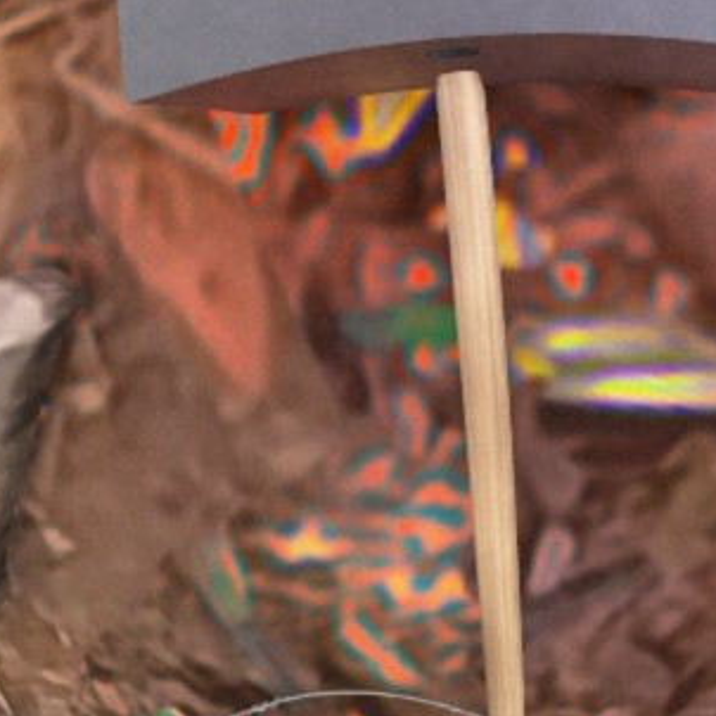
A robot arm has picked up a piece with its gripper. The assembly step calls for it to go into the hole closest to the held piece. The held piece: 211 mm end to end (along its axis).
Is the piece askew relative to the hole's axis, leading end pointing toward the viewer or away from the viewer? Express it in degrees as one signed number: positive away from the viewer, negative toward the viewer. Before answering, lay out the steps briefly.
If it were straight, the piece would be seen about 80° from end-on
It's seen about 73° from end-on
Its back end leans 80 - 73 = 7° toward the viewer, so its leading end points away from the viewer
Answer: 7
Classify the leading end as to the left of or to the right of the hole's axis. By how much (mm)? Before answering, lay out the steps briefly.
Leading end at [459, 76], hole at [452, 53]
Gap along the axis ≈ 3.1 mm
Pushed straight in, it lands at [457, 50]
Its miss has a component of 5.5 px to the right
Scale that way ≈ 9.18 px/mm
Offset = 5.5 / 9.18 = 0.6 mm
Answer: 0.6 mm right
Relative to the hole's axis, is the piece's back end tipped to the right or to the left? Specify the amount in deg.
2 deg right
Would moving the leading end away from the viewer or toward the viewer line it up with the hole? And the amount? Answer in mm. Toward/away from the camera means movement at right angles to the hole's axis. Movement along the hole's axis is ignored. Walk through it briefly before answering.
Leading end at [459, 76], hole at [452, 53]
Gap along the axis ≈ 3.1 mm
Pushed straight in, it lands at [457, 50]
Its miss has a component of 2.6 px toward the viewer
Scale that way ≈ 1.69 px/mm
Offset = 2.6 / 1.69 = 1.5 mm
Answer: 1.5 mm away
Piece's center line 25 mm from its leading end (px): [477, 289]
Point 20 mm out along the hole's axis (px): [462, 218]
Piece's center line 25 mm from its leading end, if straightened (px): [471, 287]
